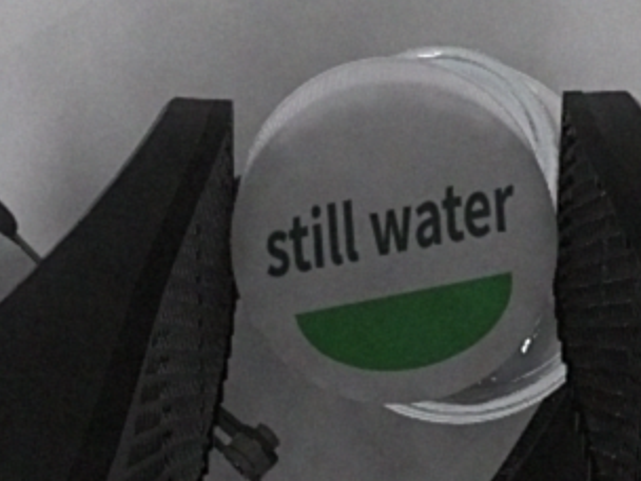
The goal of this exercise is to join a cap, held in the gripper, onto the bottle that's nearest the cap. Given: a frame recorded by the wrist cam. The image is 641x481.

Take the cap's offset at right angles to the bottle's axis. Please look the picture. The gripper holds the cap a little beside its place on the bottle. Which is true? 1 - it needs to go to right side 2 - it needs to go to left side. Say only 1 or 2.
1
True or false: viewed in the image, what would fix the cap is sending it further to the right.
True
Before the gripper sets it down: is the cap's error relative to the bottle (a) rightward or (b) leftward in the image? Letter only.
b
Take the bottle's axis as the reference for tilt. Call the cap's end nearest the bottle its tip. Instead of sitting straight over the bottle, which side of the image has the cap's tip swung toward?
Left
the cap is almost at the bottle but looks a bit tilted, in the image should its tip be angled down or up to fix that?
its tip should be angled down.
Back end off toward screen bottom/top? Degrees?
Toward screen bottom, 26°
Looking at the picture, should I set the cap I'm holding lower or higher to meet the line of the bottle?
higher
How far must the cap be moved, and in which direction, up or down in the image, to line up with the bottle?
8.8 mm up
